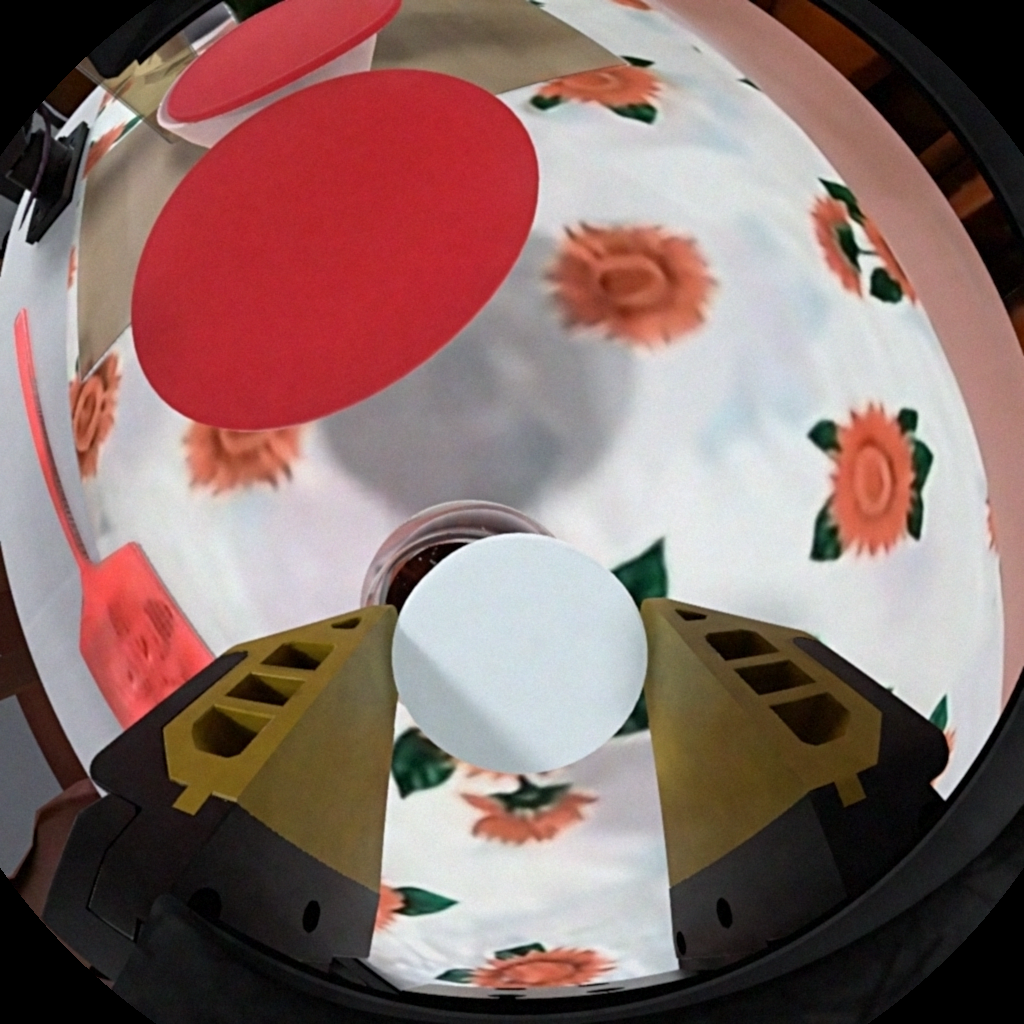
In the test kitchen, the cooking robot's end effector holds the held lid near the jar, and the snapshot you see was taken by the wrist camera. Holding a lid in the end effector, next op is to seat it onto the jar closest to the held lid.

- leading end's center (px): x=519, y=652
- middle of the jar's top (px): x=460, y=638
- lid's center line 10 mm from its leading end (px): x=519, y=667
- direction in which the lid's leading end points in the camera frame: [0.01, -0.01, 1.00]
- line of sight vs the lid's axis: 19 degrees
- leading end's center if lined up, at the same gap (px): x=458, y=641
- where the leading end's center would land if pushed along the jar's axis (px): x=519, y=649

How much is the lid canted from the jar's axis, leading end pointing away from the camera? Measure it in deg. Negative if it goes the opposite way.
+1
